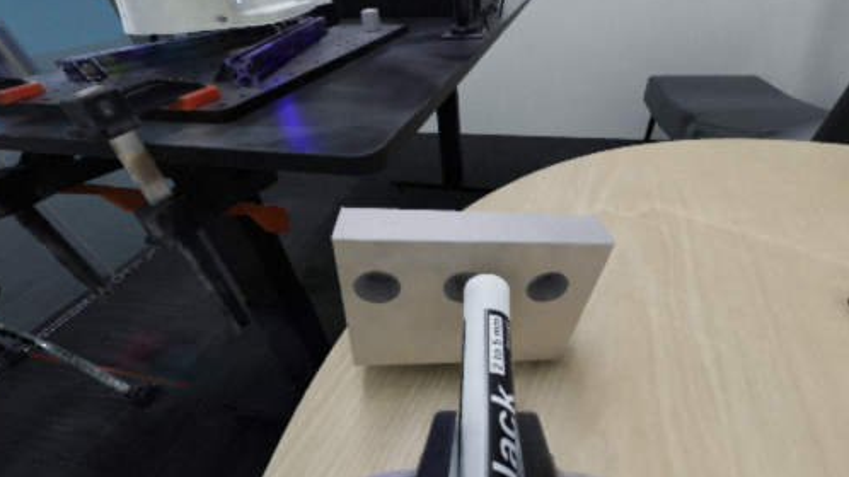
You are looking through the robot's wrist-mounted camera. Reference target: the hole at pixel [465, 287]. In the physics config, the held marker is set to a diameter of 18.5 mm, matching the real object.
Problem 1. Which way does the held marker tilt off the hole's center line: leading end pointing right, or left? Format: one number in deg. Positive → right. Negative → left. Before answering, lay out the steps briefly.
Leading end at (486, 289)
50 mm back along its center line: (487, 409)
If it were straight, that would be at (509, 409)
The difference has a component of 21.8 px left
At about 3.26 px/mm, that's 21.8 / 3.26 = 6.7 mm
Its tail end leans asin(6.7 / 50) = 8° that way, so its leading end points right
So: 8
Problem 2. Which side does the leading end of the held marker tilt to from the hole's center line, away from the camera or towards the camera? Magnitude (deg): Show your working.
Leading end at (486, 289)
50 mm back along its center line: (487, 409)
If it were straight, that would be at (509, 409)
The difference has a component of 1.9 px towards the camera
At about 1.5 px/mm, that's 1.9 / 1.5 = 1.3 mm
Its tail end leans asin(1.3 / 50) = 1° that way, so its leading end points away from the camera
So: 1° away
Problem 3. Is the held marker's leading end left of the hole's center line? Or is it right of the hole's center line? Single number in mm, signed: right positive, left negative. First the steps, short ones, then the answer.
Leading end at (486, 289), hole at (465, 287)
Gap along the axis ≈ 12.9 mm
Pushed straight in, it lands at (482, 268)
Its miss has a component of 20.0 px right
Scale that way ≈ 2.2 px/mm
Offset = 20.0 / 2.2 = 9.1 mm
So: 9.1
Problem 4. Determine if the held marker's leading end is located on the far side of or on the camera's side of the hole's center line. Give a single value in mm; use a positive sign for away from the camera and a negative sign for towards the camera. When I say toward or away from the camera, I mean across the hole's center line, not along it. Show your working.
Leading end at (486, 289), hole at (465, 287)
Gap along the axis ≈ 12.9 mm
Pushed straight in, it lands at (482, 268)
Its miss has a component of 16.8 px towards the camera
Scale that way ≈ 1.54 px/mm
Offset = 16.8 / 1.54 = 10.9 mm
So: -10.9
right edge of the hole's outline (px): (487, 284)
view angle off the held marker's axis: 47°
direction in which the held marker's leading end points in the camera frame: [0.04, -0.63, 0.78]
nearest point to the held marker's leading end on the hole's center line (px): (468, 309)
